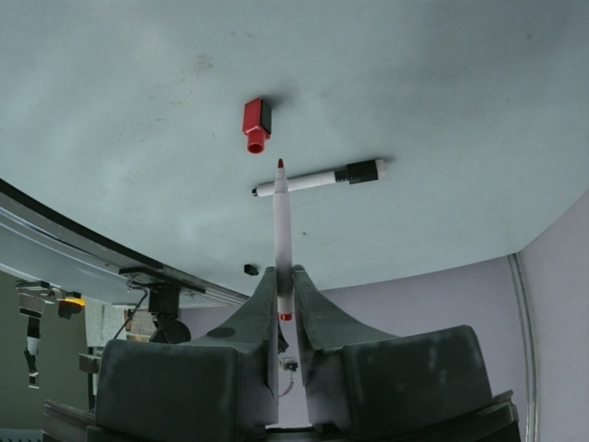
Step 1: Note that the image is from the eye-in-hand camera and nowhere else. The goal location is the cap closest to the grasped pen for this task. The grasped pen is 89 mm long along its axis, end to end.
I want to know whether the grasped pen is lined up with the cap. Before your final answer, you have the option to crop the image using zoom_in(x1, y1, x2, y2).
zoom_in(220, 120, 320, 220)
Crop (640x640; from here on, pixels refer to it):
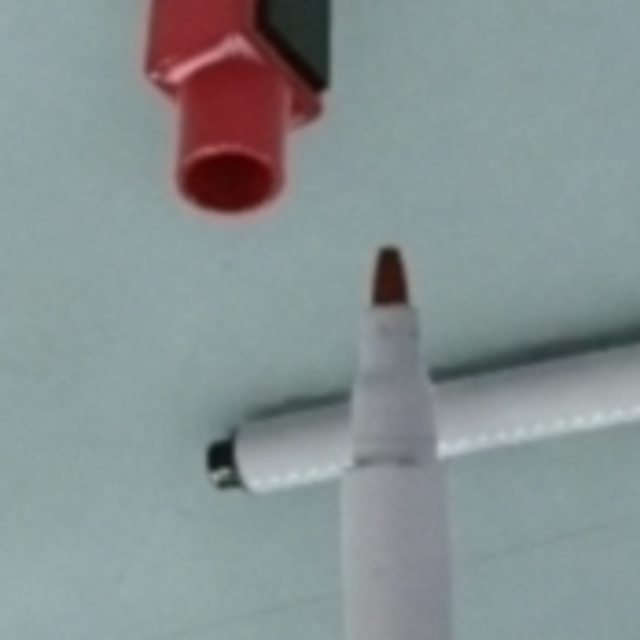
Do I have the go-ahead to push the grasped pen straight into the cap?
Not yet. Swing the grasped pen's back end 30° nearer to the camera, pivoting on its leading end. Move the grasped pen 13.2 mm to the left and 3.9 mm nearer to the camera. Then guide it straight in.
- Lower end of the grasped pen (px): (388, 246)
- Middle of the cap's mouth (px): (229, 182)
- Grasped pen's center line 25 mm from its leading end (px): (398, 548)
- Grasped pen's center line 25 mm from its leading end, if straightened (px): (396, 506)
